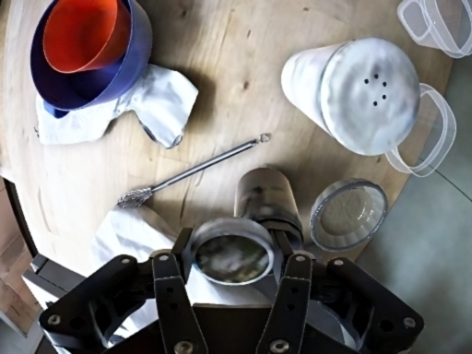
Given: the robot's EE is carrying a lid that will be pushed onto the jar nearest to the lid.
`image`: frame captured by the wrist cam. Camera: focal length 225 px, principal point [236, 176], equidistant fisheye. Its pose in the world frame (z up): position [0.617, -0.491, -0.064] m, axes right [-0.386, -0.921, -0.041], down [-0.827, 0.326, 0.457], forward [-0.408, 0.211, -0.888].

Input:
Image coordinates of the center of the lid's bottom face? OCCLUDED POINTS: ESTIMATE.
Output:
[232, 248]

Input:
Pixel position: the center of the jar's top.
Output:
[270, 254]

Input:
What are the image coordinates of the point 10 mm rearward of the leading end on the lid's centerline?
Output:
[232, 259]

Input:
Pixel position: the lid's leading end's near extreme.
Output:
[229, 215]

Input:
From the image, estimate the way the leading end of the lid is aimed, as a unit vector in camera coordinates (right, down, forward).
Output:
[0.02, -0.47, 0.88]

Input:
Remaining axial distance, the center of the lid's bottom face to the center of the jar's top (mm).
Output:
3.4 mm

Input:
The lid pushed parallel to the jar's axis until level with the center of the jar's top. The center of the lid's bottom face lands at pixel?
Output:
[232, 244]

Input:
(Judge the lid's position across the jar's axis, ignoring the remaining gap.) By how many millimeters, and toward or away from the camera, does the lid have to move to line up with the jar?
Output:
10.7 mm away from the camera.

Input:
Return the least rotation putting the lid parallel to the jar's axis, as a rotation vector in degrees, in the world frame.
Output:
[-1, 1, 0]

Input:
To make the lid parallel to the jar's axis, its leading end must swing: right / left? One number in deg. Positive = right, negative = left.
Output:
1

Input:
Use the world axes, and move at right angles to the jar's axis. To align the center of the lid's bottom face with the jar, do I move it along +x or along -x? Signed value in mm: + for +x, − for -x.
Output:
-18.6

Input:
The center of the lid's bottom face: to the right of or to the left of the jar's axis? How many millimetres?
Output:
left, 25.5 mm

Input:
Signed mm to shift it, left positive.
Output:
-25.5 mm

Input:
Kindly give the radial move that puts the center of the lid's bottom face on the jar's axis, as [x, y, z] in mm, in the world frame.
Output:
[-18.6, -20.5, 0.0]
